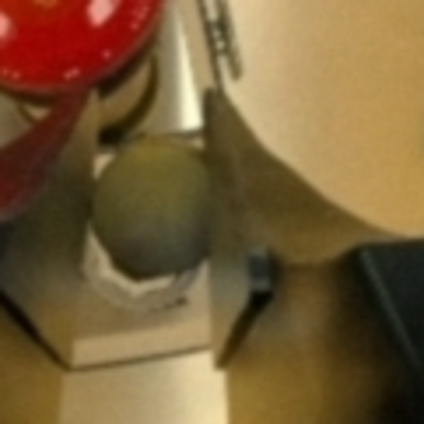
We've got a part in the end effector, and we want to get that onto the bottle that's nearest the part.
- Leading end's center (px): x=161, y=195
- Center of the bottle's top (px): x=140, y=249
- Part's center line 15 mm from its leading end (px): x=159, y=208
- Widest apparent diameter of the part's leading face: 124 px
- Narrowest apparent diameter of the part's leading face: 118 px
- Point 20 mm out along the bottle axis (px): x=138, y=250

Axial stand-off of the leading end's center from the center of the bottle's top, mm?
Unclear when looking along the axis: roughly 2 to 18 mm. A side view would settle it.
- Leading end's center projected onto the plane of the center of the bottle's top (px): x=160, y=197
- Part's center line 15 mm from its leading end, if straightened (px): x=162, y=189

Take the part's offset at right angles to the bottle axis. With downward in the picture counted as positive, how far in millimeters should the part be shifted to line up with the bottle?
+12.3 mm

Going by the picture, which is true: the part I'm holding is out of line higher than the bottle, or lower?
higher

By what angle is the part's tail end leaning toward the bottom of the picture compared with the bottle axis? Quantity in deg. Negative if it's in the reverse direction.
14

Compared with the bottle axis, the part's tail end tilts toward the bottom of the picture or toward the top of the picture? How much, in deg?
Down, 14°

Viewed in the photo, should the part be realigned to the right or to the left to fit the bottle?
Left

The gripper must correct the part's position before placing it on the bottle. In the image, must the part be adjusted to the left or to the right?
To the left
